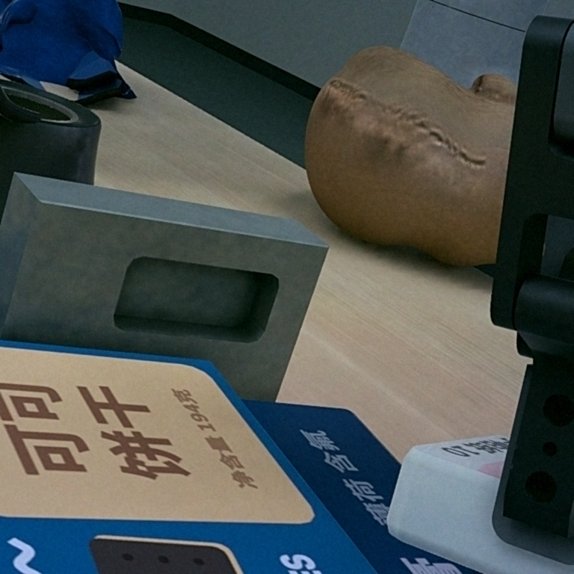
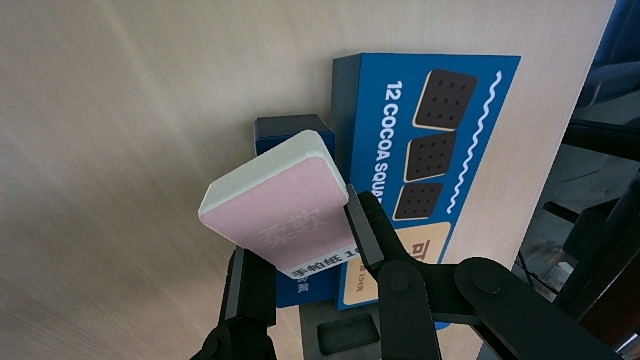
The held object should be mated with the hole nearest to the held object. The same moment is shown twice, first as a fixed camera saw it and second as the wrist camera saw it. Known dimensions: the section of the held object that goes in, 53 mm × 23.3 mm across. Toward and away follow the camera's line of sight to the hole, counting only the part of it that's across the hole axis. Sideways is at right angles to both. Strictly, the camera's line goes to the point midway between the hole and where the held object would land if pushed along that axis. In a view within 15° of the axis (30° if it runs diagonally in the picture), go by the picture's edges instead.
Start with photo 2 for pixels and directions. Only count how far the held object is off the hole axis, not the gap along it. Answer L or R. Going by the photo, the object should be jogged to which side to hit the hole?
R

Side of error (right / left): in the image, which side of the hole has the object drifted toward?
Left

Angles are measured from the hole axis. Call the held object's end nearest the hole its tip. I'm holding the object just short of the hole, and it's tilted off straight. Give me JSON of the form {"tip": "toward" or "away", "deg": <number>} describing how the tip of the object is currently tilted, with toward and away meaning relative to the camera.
{"tip": "away", "deg": 15.5}

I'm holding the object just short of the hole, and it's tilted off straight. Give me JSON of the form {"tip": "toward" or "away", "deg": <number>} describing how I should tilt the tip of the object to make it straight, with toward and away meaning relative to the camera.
{"tip": "toward", "deg": 15.5}

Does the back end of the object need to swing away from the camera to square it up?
Yes

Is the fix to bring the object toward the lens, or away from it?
Away from the lens, 8.1 mm.

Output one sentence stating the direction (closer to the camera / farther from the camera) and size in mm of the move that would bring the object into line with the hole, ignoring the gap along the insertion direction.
Move it 8.1 mm farther from the camera.

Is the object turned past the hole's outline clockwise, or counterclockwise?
clockwise

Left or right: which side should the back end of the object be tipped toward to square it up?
Right

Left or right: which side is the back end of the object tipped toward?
Left

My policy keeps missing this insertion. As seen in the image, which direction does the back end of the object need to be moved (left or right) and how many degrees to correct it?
Right, 20.8 degrees
